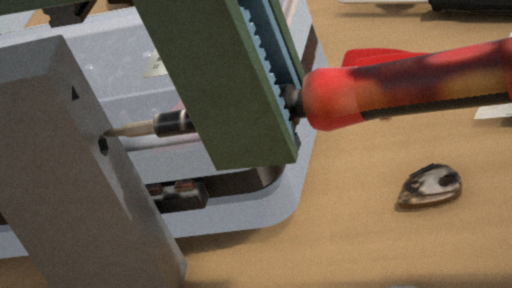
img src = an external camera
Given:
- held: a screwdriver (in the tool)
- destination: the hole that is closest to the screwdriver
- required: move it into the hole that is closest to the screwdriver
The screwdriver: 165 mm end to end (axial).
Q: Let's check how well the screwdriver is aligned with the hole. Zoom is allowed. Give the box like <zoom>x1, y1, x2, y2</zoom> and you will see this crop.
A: <zoom>80, 70, 190, 180</zoom>
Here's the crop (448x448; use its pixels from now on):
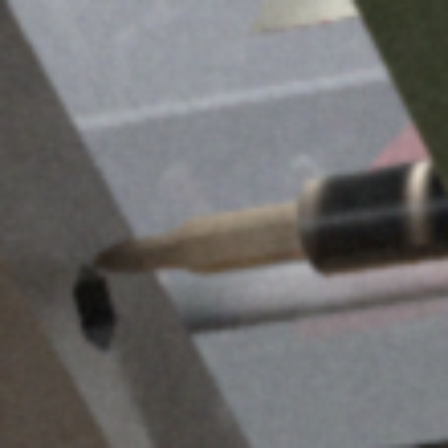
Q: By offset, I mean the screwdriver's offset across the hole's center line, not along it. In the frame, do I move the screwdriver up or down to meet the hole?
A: down
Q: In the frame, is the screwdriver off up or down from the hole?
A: up
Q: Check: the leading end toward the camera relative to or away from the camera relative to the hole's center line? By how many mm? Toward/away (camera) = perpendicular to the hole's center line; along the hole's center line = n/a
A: 1 mm away
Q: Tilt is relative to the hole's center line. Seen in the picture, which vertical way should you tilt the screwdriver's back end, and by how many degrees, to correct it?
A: Up, 2°
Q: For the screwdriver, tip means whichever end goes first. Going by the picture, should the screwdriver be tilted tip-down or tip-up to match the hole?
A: tip-down
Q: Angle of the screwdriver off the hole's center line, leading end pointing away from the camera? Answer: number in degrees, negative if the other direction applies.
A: +5
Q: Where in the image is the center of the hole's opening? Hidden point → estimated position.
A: [95, 308]
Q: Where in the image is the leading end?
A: [95, 263]
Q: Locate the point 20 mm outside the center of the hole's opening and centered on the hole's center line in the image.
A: [349, 260]
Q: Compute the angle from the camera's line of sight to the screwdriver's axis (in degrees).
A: 60
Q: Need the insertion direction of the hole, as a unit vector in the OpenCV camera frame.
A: [-0.94, 0.17, 0.31]
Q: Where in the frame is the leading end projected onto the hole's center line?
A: [98, 307]
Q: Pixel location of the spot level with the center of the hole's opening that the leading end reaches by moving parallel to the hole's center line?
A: [91, 263]
